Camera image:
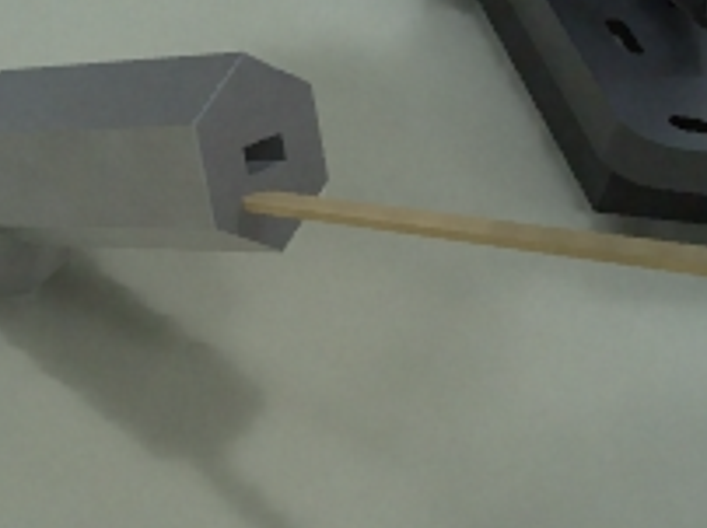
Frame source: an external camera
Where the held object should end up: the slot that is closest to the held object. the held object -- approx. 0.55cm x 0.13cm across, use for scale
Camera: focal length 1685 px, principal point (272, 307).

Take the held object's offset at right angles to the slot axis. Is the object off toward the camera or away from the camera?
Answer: toward the camera

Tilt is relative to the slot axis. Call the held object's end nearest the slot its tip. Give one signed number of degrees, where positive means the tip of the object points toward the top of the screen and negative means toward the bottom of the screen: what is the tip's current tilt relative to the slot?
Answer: 5

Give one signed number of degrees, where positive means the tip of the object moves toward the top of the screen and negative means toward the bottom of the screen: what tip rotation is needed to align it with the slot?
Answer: -5

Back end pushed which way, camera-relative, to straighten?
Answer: Away from the camera.

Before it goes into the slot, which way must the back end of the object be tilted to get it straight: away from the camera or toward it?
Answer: The back end must be tilted 5° away from the camera.

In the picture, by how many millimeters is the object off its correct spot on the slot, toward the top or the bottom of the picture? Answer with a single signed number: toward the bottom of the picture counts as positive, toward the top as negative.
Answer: +6 mm

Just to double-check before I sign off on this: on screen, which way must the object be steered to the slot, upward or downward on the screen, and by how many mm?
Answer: Upward, 6 mm
